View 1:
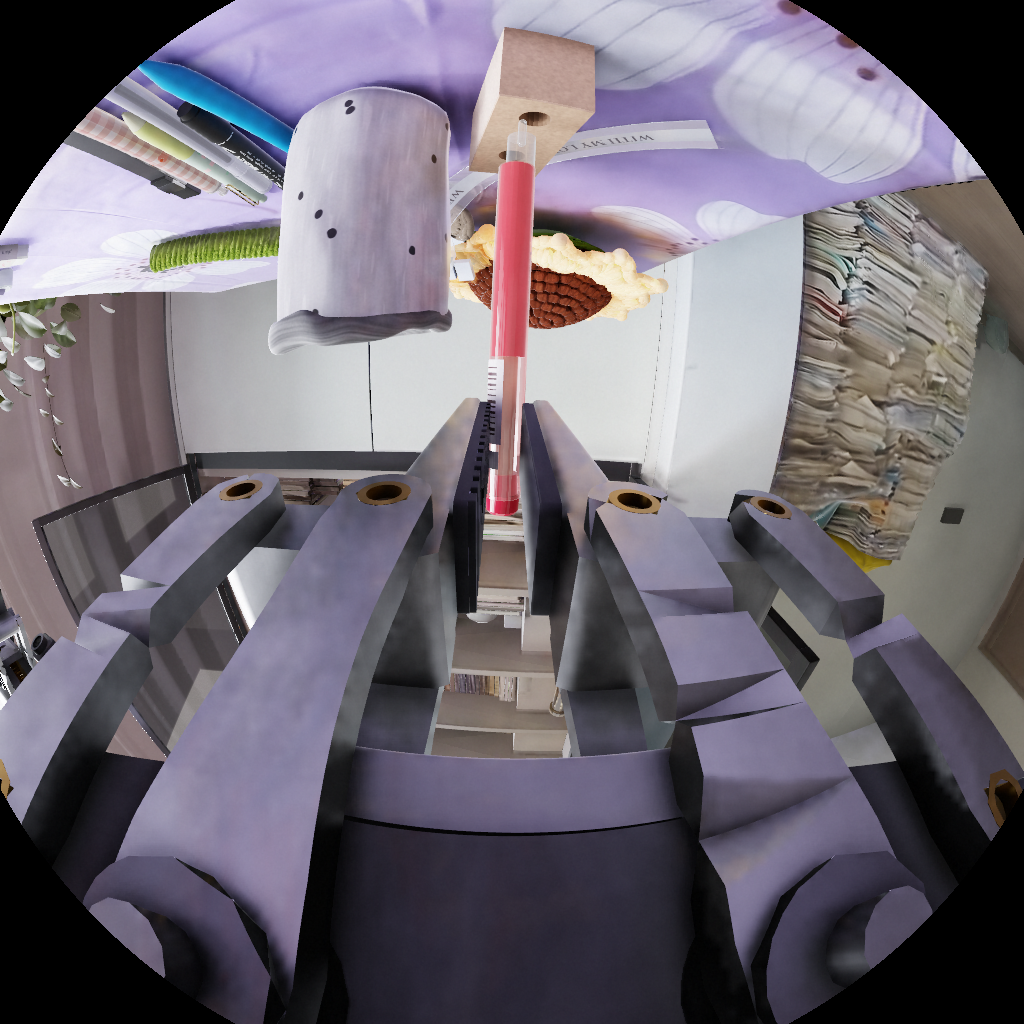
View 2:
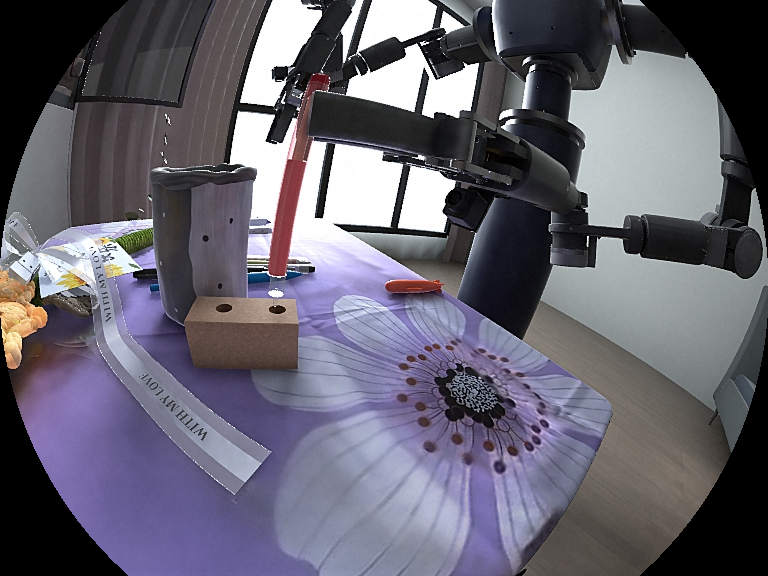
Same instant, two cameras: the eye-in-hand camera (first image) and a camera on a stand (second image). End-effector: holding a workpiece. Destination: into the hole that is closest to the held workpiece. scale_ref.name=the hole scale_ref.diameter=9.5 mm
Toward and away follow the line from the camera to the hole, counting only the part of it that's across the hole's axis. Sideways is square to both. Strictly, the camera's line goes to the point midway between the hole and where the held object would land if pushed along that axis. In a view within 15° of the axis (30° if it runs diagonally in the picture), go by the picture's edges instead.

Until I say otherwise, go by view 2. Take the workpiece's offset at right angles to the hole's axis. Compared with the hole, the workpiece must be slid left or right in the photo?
Right
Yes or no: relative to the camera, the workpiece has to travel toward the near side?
Yes
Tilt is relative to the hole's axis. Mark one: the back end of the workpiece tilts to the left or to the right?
right
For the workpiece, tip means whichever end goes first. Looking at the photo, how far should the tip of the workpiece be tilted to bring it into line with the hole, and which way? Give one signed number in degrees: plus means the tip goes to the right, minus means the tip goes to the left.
4°
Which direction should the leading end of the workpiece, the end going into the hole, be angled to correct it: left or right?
right
